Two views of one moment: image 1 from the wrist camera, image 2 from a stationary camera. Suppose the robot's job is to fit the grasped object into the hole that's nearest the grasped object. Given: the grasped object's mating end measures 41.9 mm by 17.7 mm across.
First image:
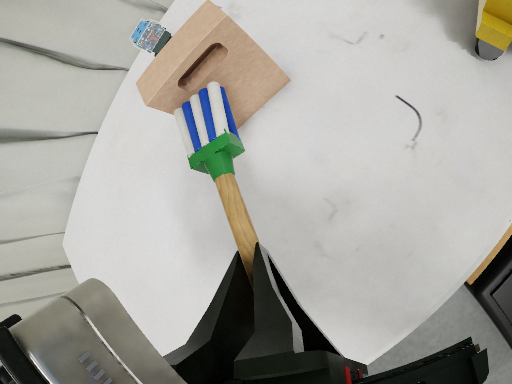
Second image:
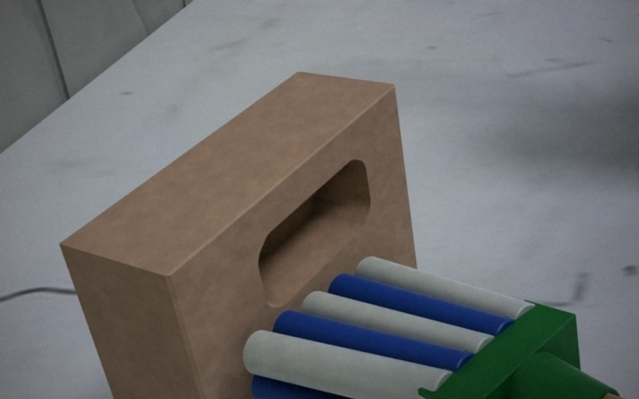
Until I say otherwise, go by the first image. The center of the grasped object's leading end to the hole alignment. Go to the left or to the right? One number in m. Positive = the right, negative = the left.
+0.016
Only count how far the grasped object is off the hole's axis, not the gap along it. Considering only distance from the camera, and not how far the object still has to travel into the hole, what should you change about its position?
Move it closer to the camera
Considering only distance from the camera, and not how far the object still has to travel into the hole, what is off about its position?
It is too far from the camera
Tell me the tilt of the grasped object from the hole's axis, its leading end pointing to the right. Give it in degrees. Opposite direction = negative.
+11
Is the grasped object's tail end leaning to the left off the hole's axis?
Yes
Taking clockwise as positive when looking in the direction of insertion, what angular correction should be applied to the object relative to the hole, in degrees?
-4°
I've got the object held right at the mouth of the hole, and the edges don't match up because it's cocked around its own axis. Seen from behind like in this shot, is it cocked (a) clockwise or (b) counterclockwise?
a
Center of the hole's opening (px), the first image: (202, 67)
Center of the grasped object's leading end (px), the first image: (198, 100)
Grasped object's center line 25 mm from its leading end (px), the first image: (206, 125)
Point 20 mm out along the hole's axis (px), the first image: (214, 83)
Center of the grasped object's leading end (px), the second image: (316, 324)
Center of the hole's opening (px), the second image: (318, 230)
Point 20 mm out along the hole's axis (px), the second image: (394, 248)
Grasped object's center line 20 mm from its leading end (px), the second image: (387, 351)
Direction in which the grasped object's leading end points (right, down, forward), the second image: [-0.70, -0.17, 0.69]
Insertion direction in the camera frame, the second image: [-0.82, -0.18, 0.54]
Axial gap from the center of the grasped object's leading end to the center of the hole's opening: 0.011 m
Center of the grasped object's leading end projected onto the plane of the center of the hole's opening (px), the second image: (274, 311)
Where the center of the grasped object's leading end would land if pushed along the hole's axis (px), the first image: (192, 91)
